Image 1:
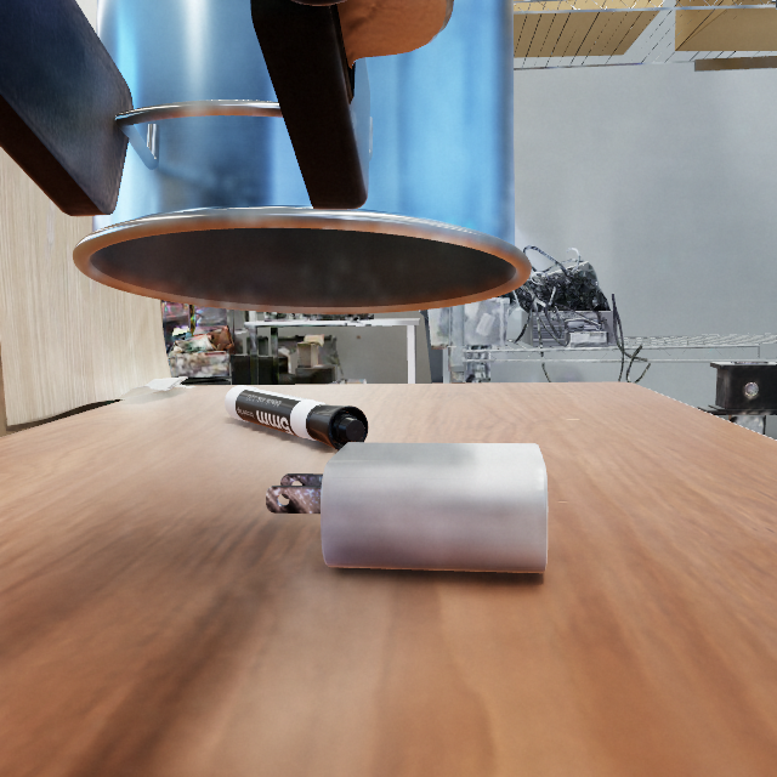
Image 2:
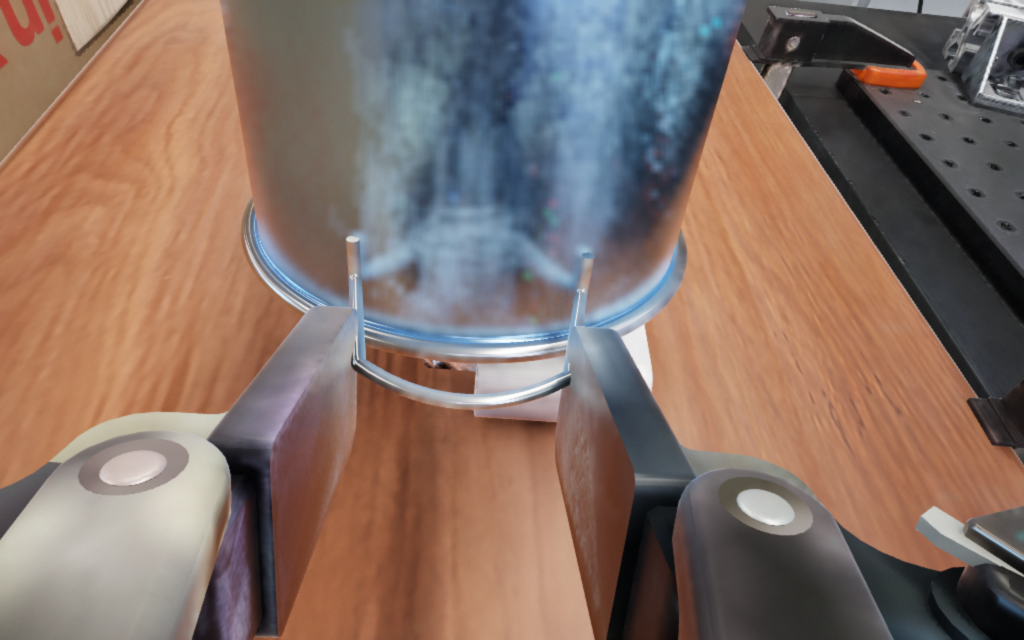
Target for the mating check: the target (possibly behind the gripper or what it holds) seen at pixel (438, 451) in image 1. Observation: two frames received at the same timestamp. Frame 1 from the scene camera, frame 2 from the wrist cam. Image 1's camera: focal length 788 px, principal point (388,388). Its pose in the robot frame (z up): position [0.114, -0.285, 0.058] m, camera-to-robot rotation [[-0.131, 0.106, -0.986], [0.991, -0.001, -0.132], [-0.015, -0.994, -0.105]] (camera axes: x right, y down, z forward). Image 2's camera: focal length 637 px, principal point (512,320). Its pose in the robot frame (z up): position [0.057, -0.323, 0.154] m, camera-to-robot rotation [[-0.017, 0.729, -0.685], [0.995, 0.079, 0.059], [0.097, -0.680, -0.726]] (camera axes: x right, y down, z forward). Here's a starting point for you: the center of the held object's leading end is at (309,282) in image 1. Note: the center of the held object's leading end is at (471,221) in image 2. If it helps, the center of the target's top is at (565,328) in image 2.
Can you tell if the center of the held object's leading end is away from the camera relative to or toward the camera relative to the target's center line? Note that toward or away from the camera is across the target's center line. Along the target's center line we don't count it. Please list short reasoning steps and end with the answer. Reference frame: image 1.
Image 1: leading end at (309,282), target at (438,451)
Image 2: leading end at (471,221), target at (565,328)
Let g be the gap along the axis, d the offset away from image 1's camera, and s the offset to the right in image 1
s ≈ -28.2 mm
In image 1 it looks 37.4 mm out along the axis: 0.98 g + 0.18 d + 0.01 s = 37.4
In image 2 it looks 18.8 mm out along the axis: 0.69 g + 0.68 d + 0.25 s = 18.8
Solving: g = 38.7 mm, d = -1.2 mm
Answer: Toward
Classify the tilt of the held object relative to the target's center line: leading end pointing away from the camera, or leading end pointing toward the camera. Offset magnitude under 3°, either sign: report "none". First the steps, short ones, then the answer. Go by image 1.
If it were straight, the held object would be seen about 92° from end-on
It's seen about 101° from end-on
Its tail end leans 101 - 92 = 9° away from the camera, so its leading end points toward the camera
Answer: Toward
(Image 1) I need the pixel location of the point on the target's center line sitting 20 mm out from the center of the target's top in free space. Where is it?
(437,364)
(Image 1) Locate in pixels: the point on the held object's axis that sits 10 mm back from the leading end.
(309,237)
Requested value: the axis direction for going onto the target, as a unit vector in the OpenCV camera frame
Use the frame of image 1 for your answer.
[0.01, 0.99, 0.10]
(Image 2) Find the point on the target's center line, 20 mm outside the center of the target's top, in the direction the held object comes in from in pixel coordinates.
(577,276)
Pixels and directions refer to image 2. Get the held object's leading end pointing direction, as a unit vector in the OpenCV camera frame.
[-0.10, 0.79, 0.61]
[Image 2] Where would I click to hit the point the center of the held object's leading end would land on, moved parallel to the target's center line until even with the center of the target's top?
(464,334)
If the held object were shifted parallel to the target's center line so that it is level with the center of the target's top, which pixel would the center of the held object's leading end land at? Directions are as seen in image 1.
(313,454)
